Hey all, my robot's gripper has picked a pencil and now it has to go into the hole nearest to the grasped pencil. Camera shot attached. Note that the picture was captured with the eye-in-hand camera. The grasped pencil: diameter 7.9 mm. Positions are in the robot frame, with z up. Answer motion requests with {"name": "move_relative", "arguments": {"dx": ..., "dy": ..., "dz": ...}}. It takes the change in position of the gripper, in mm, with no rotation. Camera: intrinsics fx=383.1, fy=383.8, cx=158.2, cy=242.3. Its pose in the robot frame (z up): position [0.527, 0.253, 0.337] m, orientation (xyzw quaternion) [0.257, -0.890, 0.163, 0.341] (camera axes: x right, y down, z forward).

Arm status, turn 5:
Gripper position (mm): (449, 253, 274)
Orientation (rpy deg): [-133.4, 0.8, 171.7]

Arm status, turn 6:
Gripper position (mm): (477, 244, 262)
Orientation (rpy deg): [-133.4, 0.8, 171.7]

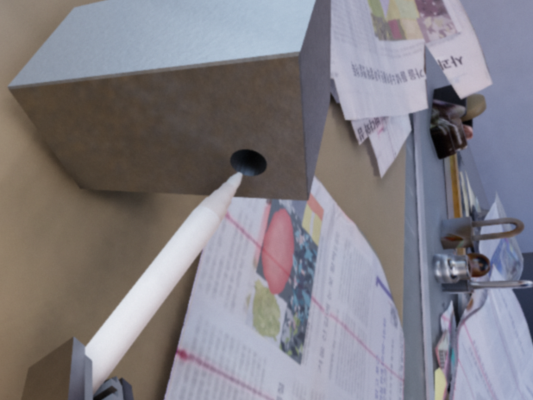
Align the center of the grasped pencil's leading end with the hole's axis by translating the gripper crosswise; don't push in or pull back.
{"name": "move_relative", "arguments": {"dx": 1, "dy": 0, "dz": 3}}
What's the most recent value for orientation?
[-133.4, 0.8, 171.7]
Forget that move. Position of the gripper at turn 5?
(449, 253, 274)
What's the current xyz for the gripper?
(477, 244, 262)
